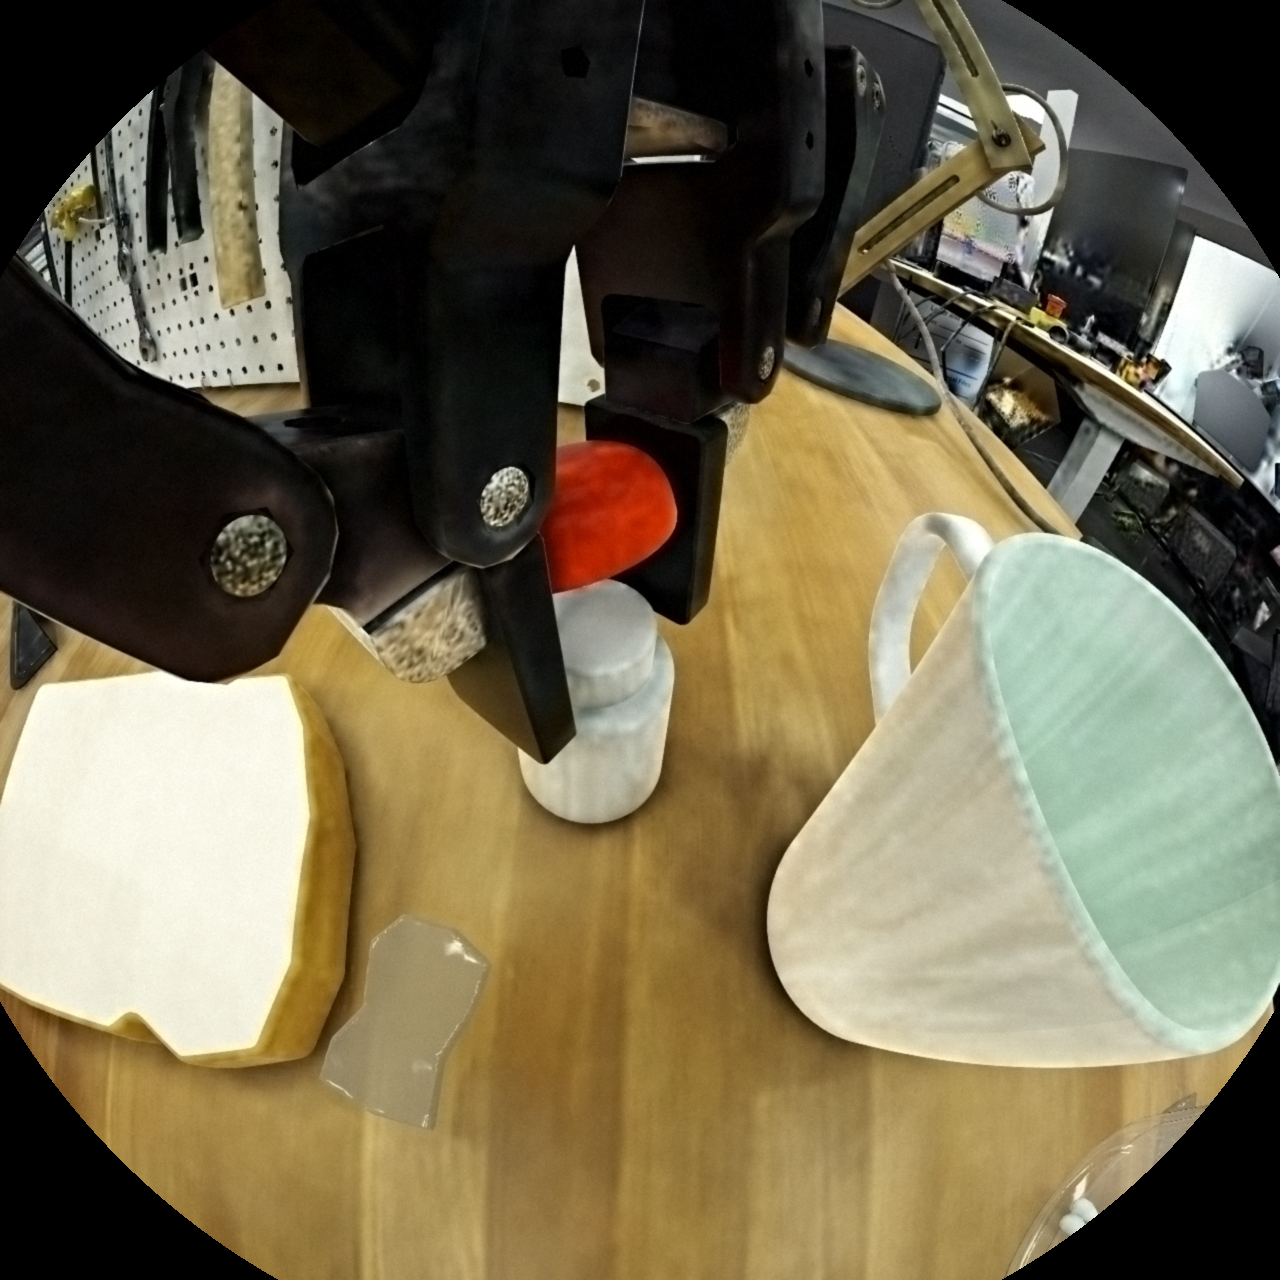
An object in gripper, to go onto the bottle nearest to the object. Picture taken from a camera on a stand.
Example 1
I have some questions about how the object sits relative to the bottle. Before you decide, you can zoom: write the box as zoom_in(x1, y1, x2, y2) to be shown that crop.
zoom_in(420, 390, 770, 740)
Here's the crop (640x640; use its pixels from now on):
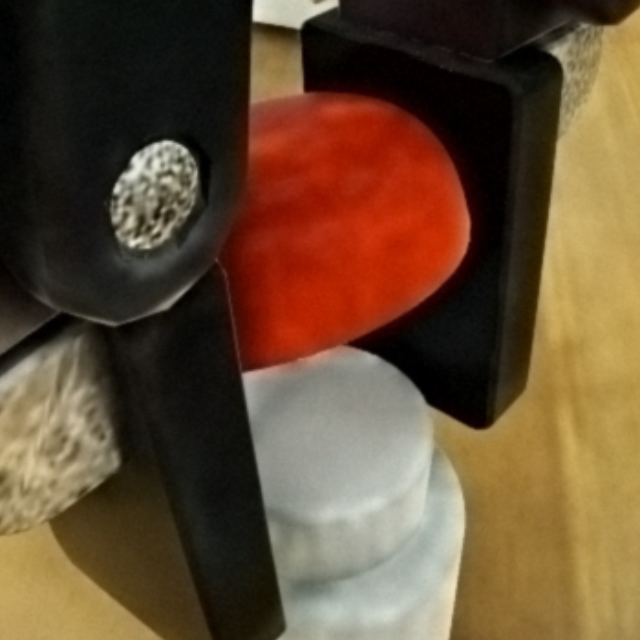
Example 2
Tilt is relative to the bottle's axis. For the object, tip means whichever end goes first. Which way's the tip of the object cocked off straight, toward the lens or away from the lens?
Toward
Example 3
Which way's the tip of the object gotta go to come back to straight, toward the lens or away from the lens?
Away
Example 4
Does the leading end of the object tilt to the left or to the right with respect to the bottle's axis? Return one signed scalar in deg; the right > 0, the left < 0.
15
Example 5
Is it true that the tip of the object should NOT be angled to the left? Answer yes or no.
no
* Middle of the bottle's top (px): (314, 420)
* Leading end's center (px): (280, 269)
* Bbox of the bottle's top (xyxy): [191, 337, 435, 519]
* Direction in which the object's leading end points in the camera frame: [0.20, 0.77, 0.61]
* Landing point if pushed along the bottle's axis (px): (283, 420)
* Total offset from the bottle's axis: 2.8 mm
